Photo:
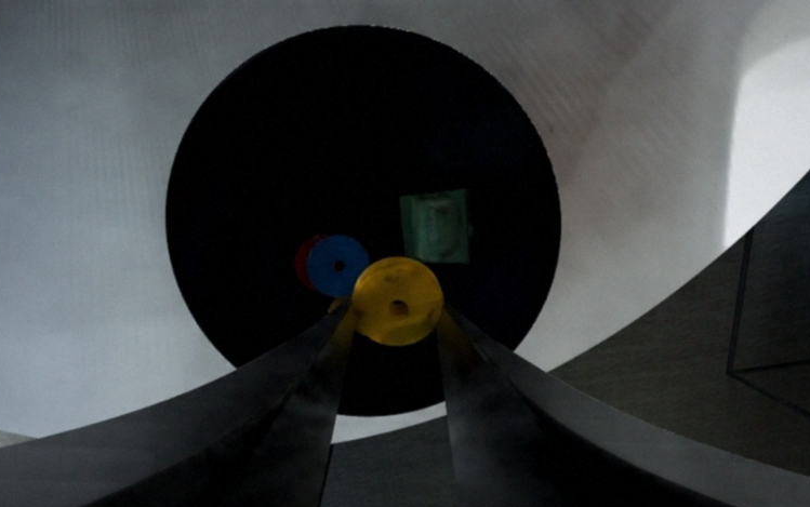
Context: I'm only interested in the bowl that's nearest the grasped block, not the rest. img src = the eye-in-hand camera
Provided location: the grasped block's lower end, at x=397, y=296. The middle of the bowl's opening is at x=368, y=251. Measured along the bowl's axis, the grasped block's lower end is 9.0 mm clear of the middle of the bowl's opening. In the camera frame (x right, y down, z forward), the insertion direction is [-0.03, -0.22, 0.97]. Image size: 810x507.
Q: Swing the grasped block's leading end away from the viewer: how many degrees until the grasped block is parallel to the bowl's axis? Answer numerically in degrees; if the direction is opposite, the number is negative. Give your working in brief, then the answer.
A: Leading end at x=397, y=296
10 mm back along its center line: x=398, y=308
If it were straight, that would be at x=397, y=305
The difference has a component of 3.4 px away from the viewer
At about 2.41 px/mm, that's 3.4 / 2.41 = 1.4 mm
Its tail end leans asin(1.4 / 10) = 8° that way, so its leading end points toward the viewer
So: 8
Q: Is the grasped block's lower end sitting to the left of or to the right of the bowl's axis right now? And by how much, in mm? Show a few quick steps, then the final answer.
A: Leading end at x=397, y=296, bowl at x=368, y=251
Gap along the axis ≈ 9.0 mm
Pushed straight in, it lands at x=396, y=289
Its miss has a component of 31.5 px to the right
Scale that way ≈ 2.24 px/mm
Offset = 31.5 / 2.24 = 14.1 mm
So: Right, 14.1 mm
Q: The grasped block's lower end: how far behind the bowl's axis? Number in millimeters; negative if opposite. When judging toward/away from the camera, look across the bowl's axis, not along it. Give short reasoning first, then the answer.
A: Leading end at x=397, y=296, bowl at x=368, y=251
Gap along the axis ≈ 9.0 mm
Pushed straight in, it lands at x=396, y=289
Its miss has a component of 35.6 px away from the viewer
Scale that way ≈ 2.16 px/mm
Offset = 35.6 / 2.16 = 16.5 mm
So: 16.5
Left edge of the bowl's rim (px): x=169, y=233
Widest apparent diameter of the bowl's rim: 391 px
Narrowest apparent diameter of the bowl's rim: 380 px
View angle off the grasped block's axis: 28°
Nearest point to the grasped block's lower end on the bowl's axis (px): x=366, y=255
